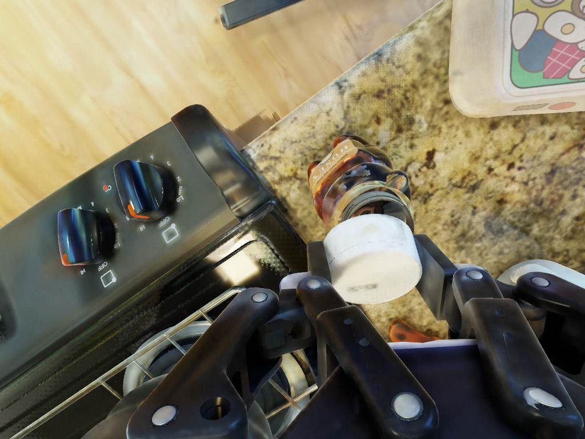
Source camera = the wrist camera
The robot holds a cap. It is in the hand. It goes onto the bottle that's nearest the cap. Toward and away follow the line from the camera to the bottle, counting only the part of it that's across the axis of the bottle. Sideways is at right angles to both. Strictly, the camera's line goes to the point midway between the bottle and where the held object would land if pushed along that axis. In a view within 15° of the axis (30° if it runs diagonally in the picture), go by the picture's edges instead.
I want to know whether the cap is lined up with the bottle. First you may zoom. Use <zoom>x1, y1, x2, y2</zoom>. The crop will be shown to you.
<zoom>260, 160, 440, 340</zoom>
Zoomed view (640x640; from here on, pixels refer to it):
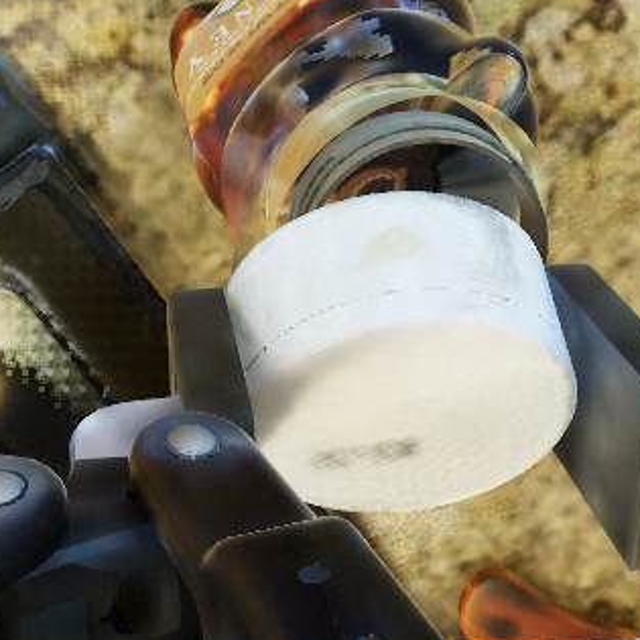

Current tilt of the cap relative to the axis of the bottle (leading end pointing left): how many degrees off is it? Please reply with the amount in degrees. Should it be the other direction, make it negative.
-11

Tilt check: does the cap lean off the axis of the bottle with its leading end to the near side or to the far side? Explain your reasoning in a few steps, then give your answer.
Leading end at x=380, y=303
10 mm back along its center line: x=393, y=365
If it were straight, that would be at x=395, y=337
The difference has a component of 28.9 px to the far side
At about 7.37 px/mm, that's 28.9 / 7.37 = 3.9 mm
Its rear end leans asin(3.9 / 10) = 23° that way, so its leading end points to the near side
=> near side

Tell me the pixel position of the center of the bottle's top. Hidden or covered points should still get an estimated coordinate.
x=424, y=254

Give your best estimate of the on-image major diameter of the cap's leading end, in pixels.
325

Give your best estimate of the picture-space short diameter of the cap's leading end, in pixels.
203

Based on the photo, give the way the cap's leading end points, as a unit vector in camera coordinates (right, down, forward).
[-0.03, -0.71, 0.70]

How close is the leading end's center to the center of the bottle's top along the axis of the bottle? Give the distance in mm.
10.0 mm

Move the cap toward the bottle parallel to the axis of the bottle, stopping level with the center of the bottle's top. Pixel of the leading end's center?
x=366, y=273
